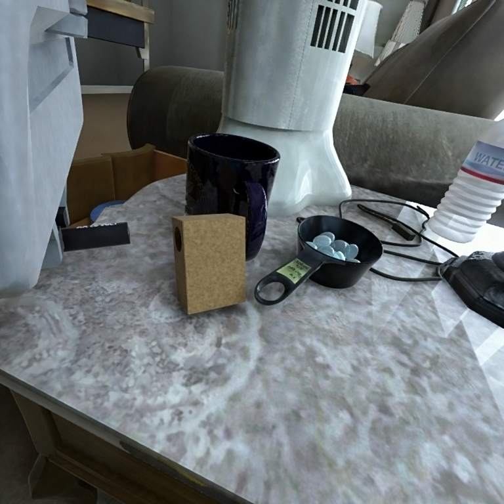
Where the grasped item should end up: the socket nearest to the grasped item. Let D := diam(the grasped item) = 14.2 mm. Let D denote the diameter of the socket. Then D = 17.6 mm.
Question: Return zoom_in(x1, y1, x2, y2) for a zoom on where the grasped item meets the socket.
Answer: zoom_in(30, 120, 200, 290)
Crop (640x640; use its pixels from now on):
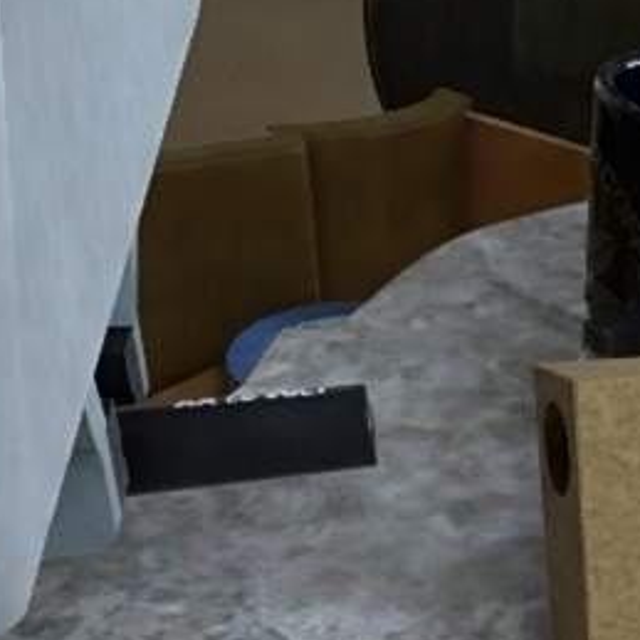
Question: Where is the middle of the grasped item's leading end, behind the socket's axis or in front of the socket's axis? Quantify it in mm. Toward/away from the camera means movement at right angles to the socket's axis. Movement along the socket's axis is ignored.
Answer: behind, 1 mm
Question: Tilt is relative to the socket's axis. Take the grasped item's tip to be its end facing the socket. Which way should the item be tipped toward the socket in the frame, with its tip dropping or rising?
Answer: dropping
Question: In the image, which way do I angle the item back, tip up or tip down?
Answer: Tip down
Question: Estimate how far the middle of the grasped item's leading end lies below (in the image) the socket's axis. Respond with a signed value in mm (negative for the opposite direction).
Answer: -7
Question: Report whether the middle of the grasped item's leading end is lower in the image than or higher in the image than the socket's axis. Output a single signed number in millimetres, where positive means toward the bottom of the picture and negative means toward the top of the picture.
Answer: -7
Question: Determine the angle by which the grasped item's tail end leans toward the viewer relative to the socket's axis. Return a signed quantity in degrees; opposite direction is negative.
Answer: -7
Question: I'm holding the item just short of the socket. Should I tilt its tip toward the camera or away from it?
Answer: Away from the camera.
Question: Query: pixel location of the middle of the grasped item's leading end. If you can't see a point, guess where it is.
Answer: (374, 425)
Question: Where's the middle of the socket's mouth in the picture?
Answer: (556, 448)
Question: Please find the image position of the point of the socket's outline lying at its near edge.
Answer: (568, 448)
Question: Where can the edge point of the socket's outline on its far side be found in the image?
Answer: (545, 448)
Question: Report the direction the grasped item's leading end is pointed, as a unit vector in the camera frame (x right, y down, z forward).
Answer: [0.92, -0.14, 0.36]
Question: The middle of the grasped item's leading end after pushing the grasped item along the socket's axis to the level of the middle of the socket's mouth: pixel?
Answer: (550, 411)
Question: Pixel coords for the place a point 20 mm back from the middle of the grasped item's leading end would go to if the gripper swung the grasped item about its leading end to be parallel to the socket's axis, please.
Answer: (239, 435)
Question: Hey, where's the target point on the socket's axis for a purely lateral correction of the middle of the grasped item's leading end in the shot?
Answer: (380, 465)
